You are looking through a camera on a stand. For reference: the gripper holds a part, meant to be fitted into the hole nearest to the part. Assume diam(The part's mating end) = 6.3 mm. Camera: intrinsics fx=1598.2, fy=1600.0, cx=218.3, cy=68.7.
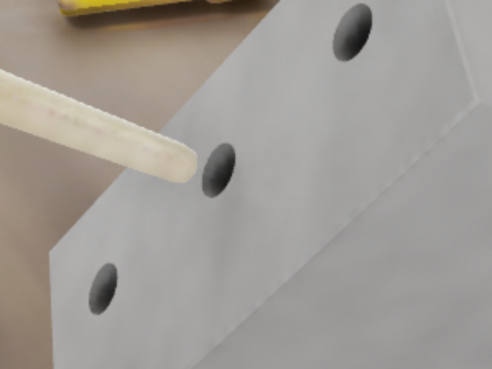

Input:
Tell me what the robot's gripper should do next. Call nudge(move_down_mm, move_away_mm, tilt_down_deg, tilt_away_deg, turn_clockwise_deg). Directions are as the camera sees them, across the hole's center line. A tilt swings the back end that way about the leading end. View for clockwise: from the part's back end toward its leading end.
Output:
nudge(-1.1, 4.3, 0, 0, 0)
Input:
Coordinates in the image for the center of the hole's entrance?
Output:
[218, 170]
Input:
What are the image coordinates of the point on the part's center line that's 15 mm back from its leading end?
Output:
[101, 134]
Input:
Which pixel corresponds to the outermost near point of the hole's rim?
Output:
[232, 175]
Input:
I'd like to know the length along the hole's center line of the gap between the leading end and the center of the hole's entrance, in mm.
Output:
6.4
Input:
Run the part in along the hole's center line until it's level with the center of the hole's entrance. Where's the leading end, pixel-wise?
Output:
[229, 182]
